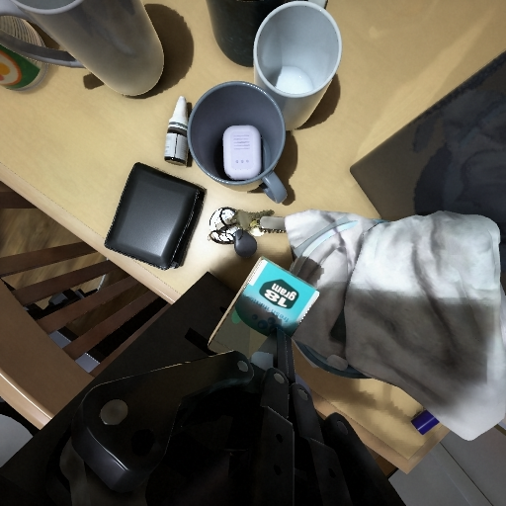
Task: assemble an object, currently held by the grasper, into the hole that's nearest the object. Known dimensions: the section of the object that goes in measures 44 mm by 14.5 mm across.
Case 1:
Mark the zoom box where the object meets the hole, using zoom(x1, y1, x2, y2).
zoom(130, 250, 350, 470)
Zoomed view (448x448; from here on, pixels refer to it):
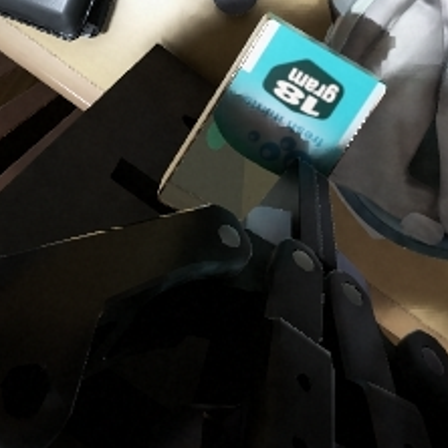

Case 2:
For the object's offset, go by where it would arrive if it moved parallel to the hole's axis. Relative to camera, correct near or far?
Far

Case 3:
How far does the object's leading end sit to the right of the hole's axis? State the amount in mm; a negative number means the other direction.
16.0

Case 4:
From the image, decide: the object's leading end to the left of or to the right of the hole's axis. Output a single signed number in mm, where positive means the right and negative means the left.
16.0

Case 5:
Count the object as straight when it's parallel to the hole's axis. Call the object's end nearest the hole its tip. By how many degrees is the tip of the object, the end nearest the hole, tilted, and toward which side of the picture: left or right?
7° to the right

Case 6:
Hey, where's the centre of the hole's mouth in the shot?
(166, 203)

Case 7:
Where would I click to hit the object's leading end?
(214, 219)

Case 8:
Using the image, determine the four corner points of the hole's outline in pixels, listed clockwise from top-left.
(121, 156), (218, 227), (214, 253), (108, 176)

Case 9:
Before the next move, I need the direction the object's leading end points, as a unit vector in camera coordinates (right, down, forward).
[-0.51, 0.85, 0.10]

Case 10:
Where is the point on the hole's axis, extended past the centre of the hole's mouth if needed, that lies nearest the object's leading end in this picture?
(184, 181)

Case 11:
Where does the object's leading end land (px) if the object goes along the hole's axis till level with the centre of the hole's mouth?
(195, 242)

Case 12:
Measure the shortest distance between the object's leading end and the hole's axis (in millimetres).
16.8 mm
